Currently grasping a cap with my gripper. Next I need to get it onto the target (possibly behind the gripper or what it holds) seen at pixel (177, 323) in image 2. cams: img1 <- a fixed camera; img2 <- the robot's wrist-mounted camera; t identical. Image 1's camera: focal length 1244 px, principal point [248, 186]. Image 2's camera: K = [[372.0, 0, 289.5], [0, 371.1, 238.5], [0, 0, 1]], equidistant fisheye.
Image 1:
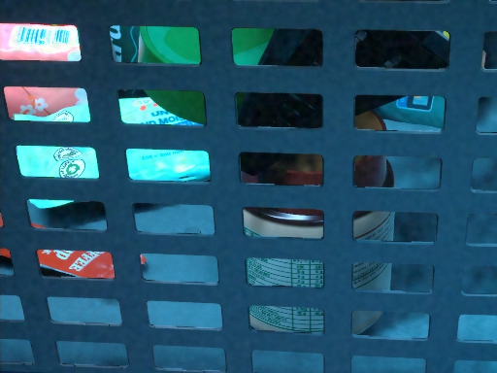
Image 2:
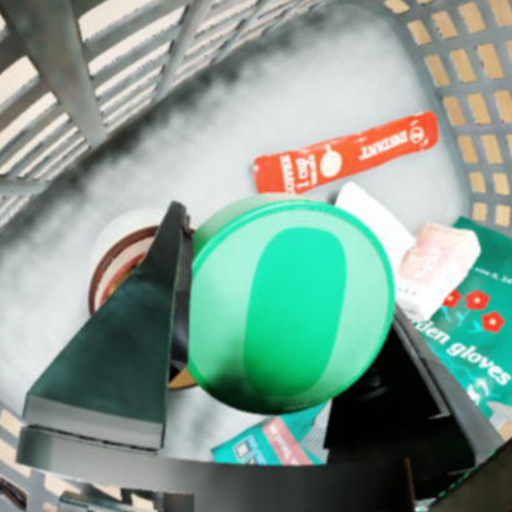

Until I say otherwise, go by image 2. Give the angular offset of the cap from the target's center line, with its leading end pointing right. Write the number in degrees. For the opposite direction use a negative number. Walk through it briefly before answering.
Leading end at [274, 295]
20 mm back along its center line: [295, 319]
If it were straight, that would be at [306, 318]
The difference has a component of 10.3 px left
At about 3.18 px/mm, that's 10.3 / 3.18 = 3.2 mm
Its tail end leans asin(3.2 / 20) = 9° that way, so its leading end points right
Answer: 9
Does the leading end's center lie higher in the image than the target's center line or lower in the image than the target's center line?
Higher
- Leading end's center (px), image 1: [226, 72]
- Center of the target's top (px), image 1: [309, 131]
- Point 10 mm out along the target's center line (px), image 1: [309, 108]
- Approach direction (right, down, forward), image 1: [0.03, 0.83, 0.56]
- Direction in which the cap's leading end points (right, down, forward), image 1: [-0.08, 0.75, 0.66]
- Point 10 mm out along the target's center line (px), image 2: [183, 335]
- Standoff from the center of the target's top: 21.9 mm
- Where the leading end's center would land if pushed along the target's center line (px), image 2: [248, 276]
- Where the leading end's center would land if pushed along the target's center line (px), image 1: [229, 122]
